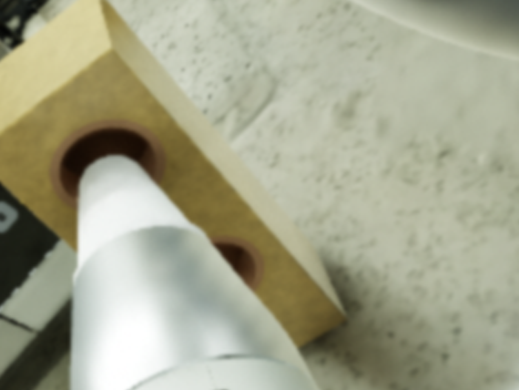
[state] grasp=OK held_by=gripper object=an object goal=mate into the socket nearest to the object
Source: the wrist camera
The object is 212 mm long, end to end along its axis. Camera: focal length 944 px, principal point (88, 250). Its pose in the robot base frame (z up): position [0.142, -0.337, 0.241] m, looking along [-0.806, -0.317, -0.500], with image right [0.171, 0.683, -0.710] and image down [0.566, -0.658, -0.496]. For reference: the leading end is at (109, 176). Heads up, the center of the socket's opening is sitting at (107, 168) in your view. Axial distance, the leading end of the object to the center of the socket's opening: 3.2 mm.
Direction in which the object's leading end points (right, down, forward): [-0.19, -0.67, 0.72]
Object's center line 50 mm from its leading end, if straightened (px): (135, 294)
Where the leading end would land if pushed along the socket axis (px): (108, 169)
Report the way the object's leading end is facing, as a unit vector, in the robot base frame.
[-0.99, 0.08, 0.11]
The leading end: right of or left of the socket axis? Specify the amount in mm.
0.0 mm
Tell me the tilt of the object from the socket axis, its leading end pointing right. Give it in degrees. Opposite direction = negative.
-4.5
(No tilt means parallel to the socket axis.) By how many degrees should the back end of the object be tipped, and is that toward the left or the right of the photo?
4.5°, toward the left.
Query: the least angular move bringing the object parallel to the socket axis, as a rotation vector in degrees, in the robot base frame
[-1, -6, -1]
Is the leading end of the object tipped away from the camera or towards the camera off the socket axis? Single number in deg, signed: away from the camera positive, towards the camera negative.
-4.5
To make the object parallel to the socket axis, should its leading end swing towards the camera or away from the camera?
Away
